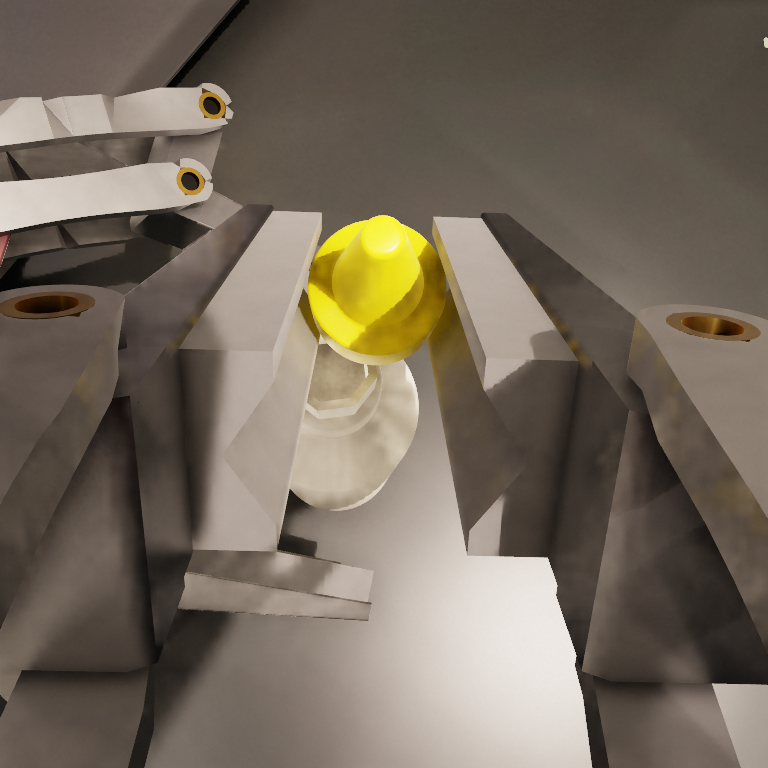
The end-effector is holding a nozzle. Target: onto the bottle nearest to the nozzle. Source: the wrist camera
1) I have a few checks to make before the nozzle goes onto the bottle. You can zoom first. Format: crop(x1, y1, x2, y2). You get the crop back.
crop(190, 110, 530, 450)
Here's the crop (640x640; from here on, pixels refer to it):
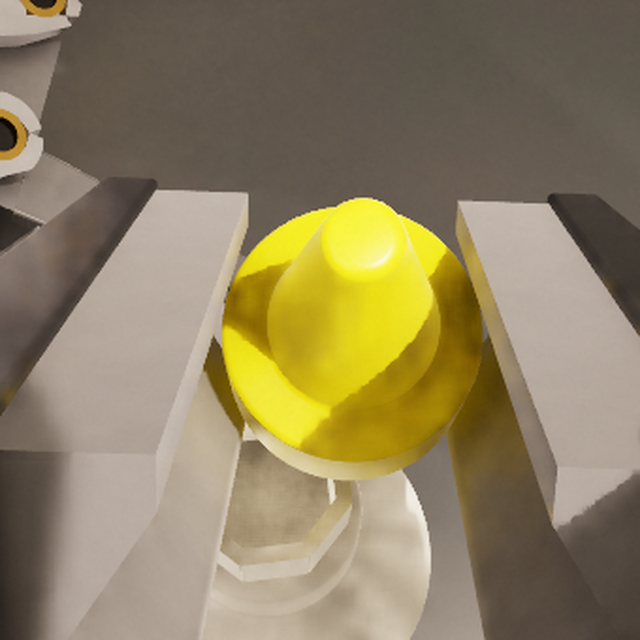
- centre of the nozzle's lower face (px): (349, 363)
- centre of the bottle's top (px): (264, 478)
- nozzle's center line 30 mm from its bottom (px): (361, 256)
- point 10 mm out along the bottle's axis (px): (262, 450)
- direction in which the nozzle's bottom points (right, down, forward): [-0.04, 0.12, 0.99]

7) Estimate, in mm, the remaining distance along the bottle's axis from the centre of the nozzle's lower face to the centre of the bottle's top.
Can't tell exactly from nearly end-on: roughly 0 to 11 mm. A side view would settle it.
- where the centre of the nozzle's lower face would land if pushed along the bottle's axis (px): (346, 381)

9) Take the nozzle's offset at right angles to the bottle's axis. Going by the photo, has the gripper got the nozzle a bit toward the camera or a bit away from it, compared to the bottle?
A bit away from the camera, 9.1 mm.

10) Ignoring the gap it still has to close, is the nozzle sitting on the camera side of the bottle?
No

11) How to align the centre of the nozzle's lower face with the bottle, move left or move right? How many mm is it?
left, 6.6 mm

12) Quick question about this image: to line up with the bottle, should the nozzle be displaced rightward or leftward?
It should be displaced leftward.

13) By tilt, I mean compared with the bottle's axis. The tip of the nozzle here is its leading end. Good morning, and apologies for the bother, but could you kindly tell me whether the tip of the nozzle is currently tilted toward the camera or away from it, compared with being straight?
Away

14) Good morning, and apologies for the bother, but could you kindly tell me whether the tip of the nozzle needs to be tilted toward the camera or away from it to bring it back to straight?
Toward
